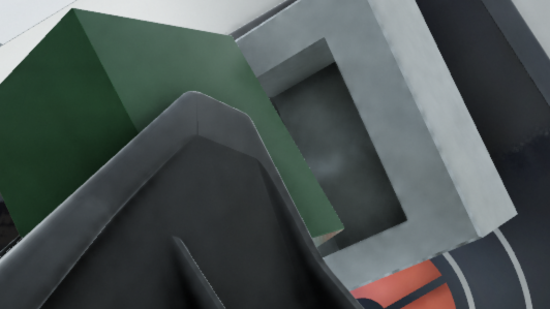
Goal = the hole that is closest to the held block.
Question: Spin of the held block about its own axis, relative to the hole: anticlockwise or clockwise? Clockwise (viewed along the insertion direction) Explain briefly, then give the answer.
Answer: Across its leading end, its midline runs from (183, 79) to (287, 267)
Matched to the hole, that would run from (194, 70) to (274, 274)
So it's rolled about 9° anticlockwise
So: anticlockwise
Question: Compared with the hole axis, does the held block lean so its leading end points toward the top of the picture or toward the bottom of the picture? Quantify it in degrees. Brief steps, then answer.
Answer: Leading end at (233, 169)
30 mm back along its center line: (110, 181)
If it were straight, that would be at (114, 188)
The difference has a component of 7.6 px toward the top of the picture
At about 7.26 px/mm, that's 7.6 / 7.26 = 1.0 mm
Its rear end leans asin(1.0 / 30) = 2° that way, so its leading end points toward the bottom of the picture
So: down, 2°
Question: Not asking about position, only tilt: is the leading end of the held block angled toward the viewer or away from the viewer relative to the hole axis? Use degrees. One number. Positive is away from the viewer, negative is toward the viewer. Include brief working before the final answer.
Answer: If it were straight, the held block would be seen about 33° from end-on
It's seen about 35° from end-on
Its rear end leans 35 - 33 = 2° away from the viewer, so its leading end points toward the viewer
So: -2
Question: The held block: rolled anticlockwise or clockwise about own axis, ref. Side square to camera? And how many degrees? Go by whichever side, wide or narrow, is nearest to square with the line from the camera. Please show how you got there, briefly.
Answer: Across its leading end, its midline runs from (183, 79) to (287, 267)
Square to the camera, that would run from (222, 59) to (244, 281)
So it's rolled about 28° anticlockwise
So: anticlockwise, 28°
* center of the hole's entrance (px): (309, 155)
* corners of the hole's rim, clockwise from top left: (222, 97), (324, 36), (407, 220), (295, 269)
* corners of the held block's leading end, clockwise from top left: (138, 119), (232, 35), (345, 228), (234, 303)
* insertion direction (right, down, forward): [0.47, -0.06, 0.88]
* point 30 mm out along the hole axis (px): (229, 168)
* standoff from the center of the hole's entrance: 28.2 mm
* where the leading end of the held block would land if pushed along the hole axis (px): (307, 157)
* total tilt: 2°
